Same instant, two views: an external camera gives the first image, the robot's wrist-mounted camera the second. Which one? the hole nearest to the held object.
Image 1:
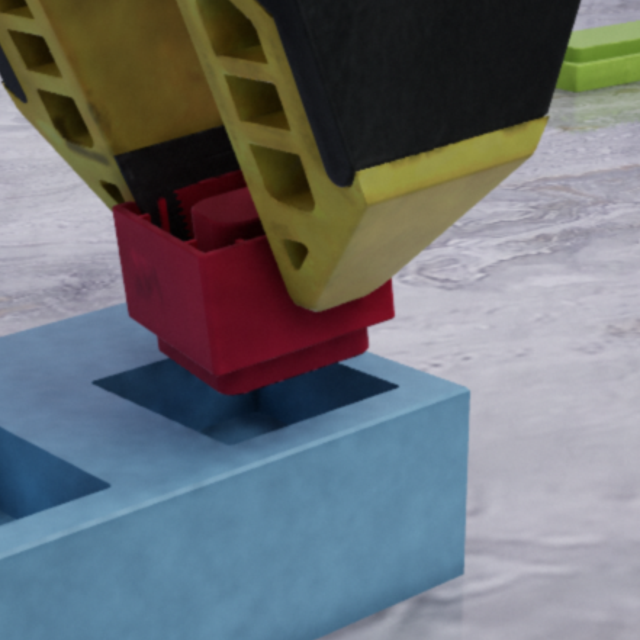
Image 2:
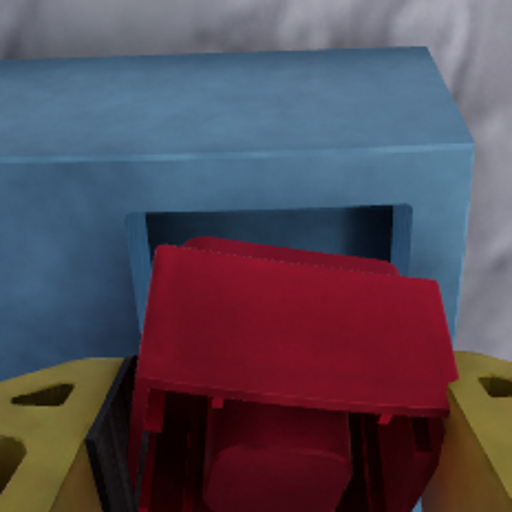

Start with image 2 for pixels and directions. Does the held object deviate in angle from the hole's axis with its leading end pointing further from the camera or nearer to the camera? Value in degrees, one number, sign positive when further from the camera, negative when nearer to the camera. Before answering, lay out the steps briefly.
If it were straight, the held object would be seen about 40° from end-on
It's seen about 46° from end-on
Its back end leans 46 - 40 = 6° further from the camera, so its leading end points nearer to the camera
=> -6
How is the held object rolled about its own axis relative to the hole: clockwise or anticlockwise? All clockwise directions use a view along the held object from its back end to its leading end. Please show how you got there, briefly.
Across its leading end, its midline runs from (168, 310) to (377, 336)
Matched to the hole, that would run from (168, 325) to (381, 321)
So it's rolled about 12° clockwise
=> Clockwise
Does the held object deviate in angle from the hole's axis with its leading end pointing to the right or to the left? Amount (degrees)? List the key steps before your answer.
Leading end at (274, 325)
20 mm back along its center line: (275, 455)
If it were straight, that would be at (278, 441)
The difference has a component of 2.9 px to the left
At about 9.38 px/mm, that's 2.9 / 9.38 = 0.3 mm
Its back end leans asin(0.3 / 20) = 1° that way, so its leading end points to the right
=> Right, 1°
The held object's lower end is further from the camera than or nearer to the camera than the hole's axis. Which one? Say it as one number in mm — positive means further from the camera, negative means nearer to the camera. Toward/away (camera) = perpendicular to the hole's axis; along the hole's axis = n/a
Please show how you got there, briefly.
Image 2: leading end at (274, 325), hole at (272, 322)
Image 1: leading end at (262, 348), hole at (243, 384)
Let g be the gap along the axis, d the offset away from image 2's camera, and s the offset to the right in image 2
s ≈ 0.3 mm
In image 2 it looks 0.4 mm out along the axis: 0.64 g + 0.77 d = 0.4
In image 1 it looks 5.6 mm out along the axis: 0.93 g - 0.23 d - 0.28 s = 5.6
Solving: g = 5.2 mm, d = -3.8 mm
=> -3.8
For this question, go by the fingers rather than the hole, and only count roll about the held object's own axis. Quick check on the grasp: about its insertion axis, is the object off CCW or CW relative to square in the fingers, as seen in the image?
CW
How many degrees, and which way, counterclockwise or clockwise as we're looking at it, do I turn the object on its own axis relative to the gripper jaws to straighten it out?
11 degrees counterclockwise
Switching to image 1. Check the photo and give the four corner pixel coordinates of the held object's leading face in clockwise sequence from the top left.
(152, 347), (292, 302), (377, 350), (227, 400)
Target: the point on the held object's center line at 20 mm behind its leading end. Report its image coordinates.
(247, 231)
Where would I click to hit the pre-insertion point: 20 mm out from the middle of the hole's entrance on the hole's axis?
(241, 264)
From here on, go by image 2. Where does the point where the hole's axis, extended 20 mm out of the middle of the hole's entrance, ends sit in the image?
(275, 431)
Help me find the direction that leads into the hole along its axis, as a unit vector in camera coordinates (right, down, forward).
[-0.02, -0.36, 0.93]
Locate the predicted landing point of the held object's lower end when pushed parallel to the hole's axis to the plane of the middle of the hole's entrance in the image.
(274, 299)
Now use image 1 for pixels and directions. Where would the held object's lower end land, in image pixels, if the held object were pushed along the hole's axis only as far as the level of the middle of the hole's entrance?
(262, 379)
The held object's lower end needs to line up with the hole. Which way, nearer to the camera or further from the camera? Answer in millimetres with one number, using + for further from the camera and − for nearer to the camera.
-2.2
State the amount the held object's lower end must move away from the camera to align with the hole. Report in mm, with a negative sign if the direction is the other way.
-2.2
